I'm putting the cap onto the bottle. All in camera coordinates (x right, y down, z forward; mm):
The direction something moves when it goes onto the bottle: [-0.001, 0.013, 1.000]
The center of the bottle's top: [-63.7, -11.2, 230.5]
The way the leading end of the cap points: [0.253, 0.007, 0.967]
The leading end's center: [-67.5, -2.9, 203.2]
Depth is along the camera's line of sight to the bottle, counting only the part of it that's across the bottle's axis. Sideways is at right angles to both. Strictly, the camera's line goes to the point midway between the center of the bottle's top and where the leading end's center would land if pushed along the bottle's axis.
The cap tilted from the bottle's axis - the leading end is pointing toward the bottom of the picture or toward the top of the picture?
Up
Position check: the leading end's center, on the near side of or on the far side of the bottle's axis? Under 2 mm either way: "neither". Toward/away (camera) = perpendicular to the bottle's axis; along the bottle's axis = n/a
Far side
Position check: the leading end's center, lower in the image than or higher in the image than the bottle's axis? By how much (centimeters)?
Lower, 0.91 cm
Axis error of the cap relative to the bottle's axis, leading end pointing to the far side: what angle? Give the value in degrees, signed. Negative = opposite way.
-14
